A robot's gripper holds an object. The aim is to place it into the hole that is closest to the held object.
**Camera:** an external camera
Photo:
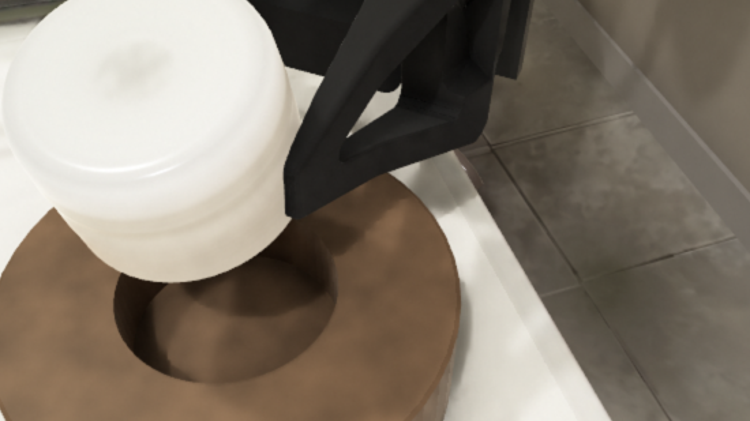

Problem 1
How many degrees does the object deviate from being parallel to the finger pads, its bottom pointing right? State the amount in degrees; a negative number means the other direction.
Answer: 0

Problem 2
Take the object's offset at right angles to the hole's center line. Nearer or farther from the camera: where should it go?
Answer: nearer

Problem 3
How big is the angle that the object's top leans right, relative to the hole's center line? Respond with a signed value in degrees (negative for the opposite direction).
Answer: -9

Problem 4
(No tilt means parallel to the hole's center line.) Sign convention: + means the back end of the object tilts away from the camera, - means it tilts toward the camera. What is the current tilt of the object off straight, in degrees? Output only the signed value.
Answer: -11

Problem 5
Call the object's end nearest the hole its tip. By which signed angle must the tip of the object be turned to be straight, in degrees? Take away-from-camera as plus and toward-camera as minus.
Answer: -11°

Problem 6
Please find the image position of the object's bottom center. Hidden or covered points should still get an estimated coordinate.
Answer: (189, 172)

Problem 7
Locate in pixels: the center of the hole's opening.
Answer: (226, 287)

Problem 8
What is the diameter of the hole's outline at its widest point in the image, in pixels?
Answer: 227 px

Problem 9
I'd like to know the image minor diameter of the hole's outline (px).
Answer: 174 px

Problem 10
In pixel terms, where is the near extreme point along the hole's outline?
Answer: (249, 379)

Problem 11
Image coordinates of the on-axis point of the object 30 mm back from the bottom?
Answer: (141, 85)

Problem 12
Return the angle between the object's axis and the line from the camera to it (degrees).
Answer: 37 degrees

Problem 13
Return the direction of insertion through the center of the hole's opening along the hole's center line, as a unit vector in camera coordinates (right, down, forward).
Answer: [0.01, 0.63, 0.77]

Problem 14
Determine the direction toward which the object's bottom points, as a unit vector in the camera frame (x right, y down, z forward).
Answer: [0.10, 0.44, 0.89]

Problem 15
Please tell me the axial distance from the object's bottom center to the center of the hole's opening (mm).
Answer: 33.3 mm

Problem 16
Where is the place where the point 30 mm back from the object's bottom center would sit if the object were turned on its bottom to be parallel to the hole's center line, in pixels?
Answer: (161, 58)
